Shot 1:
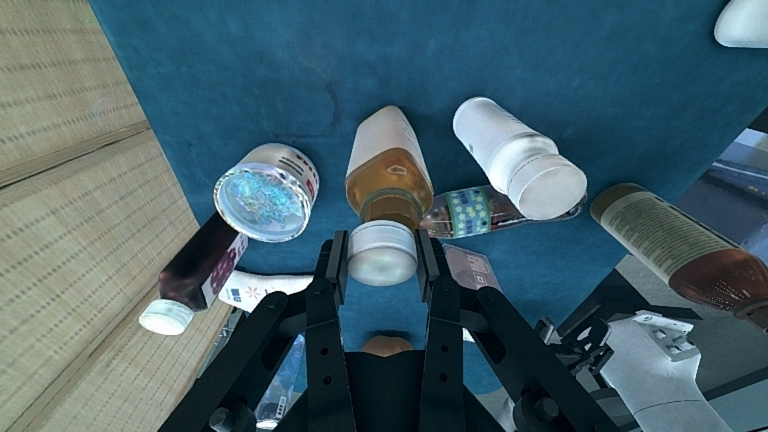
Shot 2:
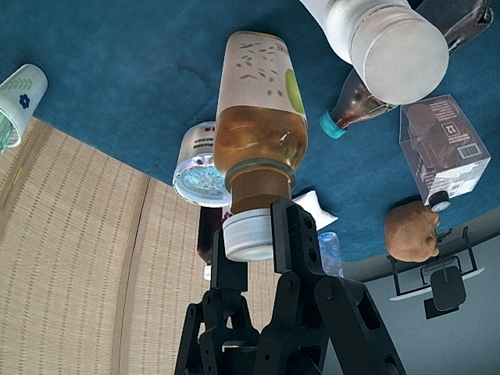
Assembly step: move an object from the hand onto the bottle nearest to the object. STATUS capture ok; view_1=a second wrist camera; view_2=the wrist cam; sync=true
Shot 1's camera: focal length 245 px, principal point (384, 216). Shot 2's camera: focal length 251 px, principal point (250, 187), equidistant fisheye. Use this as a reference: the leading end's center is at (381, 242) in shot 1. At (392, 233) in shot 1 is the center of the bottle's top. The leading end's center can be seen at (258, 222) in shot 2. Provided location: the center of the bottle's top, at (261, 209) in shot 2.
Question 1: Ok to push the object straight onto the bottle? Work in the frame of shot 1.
No. Swing the object's tail end 7 deg toward the viewer, pivoting on its leading end. Move the object 7 mm to the right and 4 mm toward the viewer. Then slide it straight on.
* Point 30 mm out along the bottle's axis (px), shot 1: (394, 271)
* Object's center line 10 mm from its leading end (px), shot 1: (382, 256)
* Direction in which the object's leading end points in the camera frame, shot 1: [-0.02, -0.71, 0.71]
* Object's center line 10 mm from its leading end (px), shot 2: (260, 239)
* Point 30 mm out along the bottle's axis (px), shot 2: (263, 261)
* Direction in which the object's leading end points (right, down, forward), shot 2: [-0.11, -0.88, 0.47]
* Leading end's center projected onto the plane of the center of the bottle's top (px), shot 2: (258, 215)
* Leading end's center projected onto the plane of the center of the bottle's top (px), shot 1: (381, 237)
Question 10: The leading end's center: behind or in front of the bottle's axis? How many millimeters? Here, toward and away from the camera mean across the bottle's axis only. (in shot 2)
7 mm behind
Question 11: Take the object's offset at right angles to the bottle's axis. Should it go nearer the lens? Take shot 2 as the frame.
Yes
